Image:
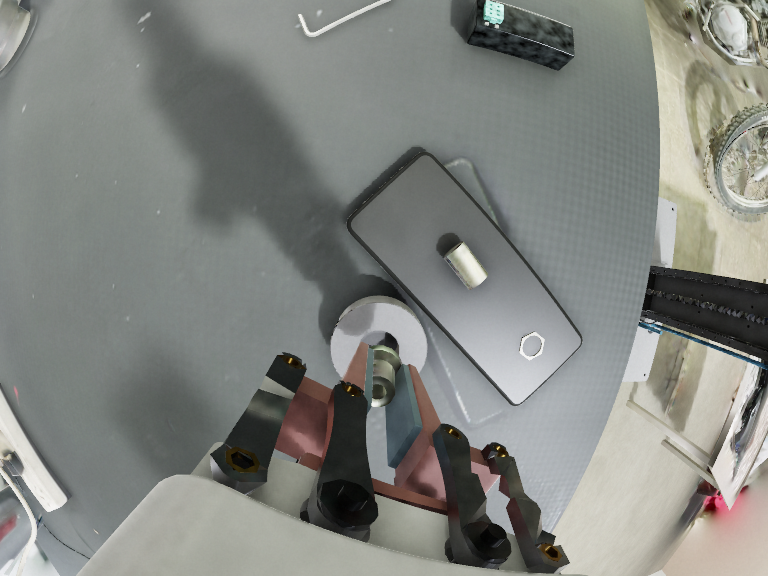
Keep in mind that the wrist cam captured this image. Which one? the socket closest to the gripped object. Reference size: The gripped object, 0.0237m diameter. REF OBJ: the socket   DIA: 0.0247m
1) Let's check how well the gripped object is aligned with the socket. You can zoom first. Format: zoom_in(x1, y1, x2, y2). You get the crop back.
zoom_in(340, 310, 450, 420)
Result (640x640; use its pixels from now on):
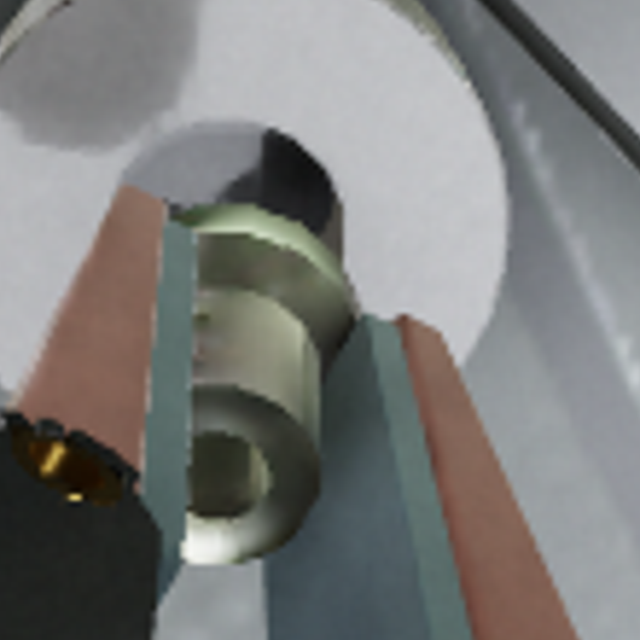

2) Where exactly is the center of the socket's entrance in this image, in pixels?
[225, 234]

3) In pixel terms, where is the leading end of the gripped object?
[227, 330]

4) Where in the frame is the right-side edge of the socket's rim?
[347, 230]

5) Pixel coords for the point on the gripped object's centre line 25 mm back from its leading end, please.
[214, 463]

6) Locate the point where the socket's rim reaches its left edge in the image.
[103, 237]

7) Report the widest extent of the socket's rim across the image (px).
243 px

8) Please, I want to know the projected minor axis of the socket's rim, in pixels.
224 px

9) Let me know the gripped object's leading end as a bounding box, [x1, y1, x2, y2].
[92, 205, 362, 448]

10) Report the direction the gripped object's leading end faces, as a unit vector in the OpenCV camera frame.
[0.03, -0.19, 0.98]

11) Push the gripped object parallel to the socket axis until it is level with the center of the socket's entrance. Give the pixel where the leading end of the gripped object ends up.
[224, 220]

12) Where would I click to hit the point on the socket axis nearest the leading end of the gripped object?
[228, 346]

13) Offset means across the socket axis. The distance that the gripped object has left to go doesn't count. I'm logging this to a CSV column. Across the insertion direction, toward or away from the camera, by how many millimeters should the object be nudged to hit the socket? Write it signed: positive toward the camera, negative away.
-2

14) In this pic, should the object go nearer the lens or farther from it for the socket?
Farther

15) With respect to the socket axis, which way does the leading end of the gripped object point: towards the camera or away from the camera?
Towards

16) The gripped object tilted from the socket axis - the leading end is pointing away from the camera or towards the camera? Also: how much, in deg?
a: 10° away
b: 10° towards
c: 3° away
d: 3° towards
d
